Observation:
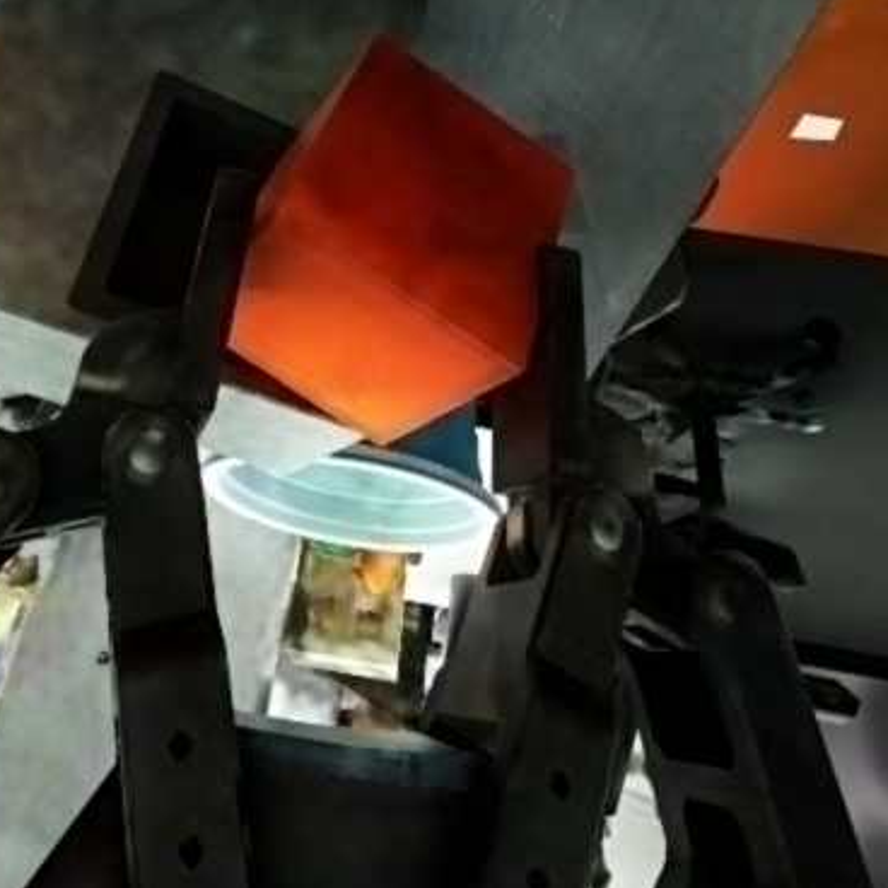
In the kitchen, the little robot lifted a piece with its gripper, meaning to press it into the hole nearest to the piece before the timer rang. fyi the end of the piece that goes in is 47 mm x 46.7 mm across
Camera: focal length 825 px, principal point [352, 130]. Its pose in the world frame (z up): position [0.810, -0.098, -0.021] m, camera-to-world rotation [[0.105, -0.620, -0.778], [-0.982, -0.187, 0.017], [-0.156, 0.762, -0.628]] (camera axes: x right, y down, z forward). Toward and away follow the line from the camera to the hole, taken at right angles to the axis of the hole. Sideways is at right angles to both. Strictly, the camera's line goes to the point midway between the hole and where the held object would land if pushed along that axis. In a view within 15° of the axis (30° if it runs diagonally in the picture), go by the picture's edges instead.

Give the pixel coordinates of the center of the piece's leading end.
[327, 292]
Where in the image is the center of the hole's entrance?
[251, 228]
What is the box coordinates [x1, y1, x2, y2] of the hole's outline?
[101, 95, 367, 374]
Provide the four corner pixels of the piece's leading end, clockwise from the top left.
[281, 157], [446, 269], [380, 449], [180, 320]
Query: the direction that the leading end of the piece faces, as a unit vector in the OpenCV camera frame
[-0.46, 0.52, 0.72]
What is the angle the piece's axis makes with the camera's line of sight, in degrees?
34.8°
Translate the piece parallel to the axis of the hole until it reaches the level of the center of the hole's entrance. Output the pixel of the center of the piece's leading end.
[313, 303]
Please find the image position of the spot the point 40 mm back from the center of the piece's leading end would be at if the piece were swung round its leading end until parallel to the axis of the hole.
[428, 210]
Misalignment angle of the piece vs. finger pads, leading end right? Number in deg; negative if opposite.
-11.3
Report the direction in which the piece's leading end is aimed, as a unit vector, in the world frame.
[-0.93, 0.36, 0.02]
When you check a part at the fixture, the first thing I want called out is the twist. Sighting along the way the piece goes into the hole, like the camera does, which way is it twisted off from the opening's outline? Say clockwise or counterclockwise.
clockwise
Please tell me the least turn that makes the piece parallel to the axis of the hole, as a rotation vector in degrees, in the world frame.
[0, -1, -1]
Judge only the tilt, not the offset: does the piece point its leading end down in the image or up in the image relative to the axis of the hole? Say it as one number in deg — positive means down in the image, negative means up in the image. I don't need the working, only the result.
1.1
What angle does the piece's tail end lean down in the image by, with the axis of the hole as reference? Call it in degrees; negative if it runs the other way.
-1.1
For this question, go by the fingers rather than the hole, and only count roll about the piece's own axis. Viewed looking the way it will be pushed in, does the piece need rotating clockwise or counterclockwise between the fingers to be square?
counterclockwise
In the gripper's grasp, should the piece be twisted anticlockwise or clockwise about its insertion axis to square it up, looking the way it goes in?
Anticlockwise
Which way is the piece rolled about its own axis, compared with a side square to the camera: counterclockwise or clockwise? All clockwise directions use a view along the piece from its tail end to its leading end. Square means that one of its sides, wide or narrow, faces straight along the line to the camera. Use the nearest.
Counterclockwise
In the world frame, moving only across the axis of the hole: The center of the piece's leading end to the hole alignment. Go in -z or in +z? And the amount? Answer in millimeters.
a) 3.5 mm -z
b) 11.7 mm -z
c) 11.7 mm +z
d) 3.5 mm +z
b
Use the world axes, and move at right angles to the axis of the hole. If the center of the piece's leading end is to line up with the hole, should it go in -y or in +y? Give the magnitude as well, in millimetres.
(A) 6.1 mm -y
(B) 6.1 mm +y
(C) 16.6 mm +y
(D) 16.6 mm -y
C
